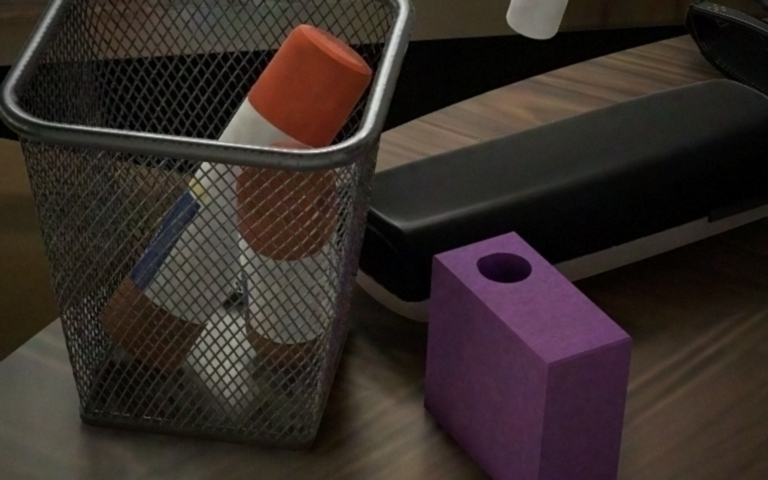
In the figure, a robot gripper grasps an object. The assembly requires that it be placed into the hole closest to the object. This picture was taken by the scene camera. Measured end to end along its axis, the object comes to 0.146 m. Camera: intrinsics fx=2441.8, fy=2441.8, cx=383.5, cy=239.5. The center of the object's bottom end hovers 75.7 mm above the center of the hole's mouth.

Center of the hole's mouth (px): (503, 267)
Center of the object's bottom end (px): (530, 26)
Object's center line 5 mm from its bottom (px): (536, 10)
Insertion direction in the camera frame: [-0.04, 0.83, 0.55]
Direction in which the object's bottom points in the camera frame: [-0.25, 0.79, 0.55]
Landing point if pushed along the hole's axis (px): (511, 269)
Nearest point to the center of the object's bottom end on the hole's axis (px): (523, 24)
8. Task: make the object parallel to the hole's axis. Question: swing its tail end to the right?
No
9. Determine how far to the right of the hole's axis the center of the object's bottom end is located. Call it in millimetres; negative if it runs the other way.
2.0
